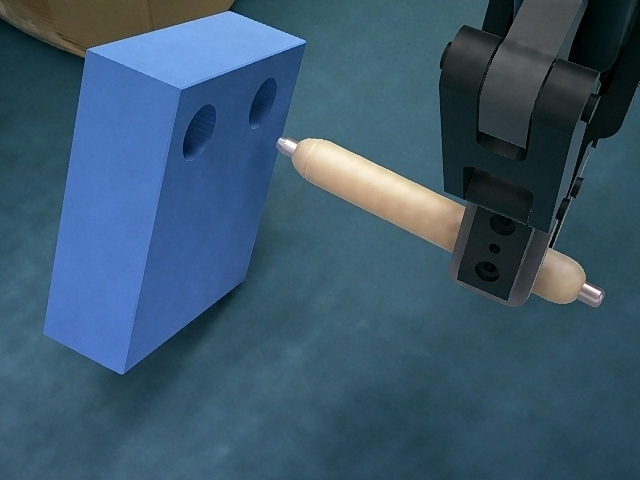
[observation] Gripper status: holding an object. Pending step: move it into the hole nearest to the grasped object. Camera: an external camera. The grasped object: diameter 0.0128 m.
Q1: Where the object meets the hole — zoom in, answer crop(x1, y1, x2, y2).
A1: crop(210, 20, 430, 240)
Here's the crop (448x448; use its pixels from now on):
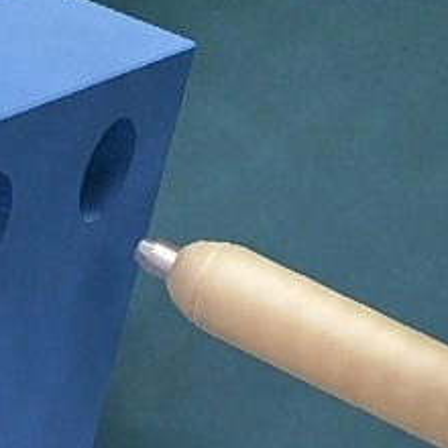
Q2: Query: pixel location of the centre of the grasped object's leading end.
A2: [139, 247]
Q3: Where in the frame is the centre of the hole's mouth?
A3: [107, 169]
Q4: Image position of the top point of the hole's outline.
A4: [129, 118]
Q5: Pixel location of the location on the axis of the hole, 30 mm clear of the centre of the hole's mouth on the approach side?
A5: [302, 250]
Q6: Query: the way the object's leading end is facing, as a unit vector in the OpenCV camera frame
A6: [-0.87, -0.44, 0.21]
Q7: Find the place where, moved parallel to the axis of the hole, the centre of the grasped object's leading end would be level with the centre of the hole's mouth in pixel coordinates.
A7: [98, 230]
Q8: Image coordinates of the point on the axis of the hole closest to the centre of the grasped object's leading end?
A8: [149, 187]
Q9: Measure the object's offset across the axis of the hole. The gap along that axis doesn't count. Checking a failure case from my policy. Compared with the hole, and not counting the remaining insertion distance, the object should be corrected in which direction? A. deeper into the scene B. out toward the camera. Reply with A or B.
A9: B
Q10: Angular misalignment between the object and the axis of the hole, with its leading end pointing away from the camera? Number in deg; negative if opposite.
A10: -3
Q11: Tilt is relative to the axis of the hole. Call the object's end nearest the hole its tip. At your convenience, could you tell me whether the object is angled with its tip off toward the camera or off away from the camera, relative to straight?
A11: Toward
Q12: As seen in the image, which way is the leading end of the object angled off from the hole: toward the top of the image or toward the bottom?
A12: top
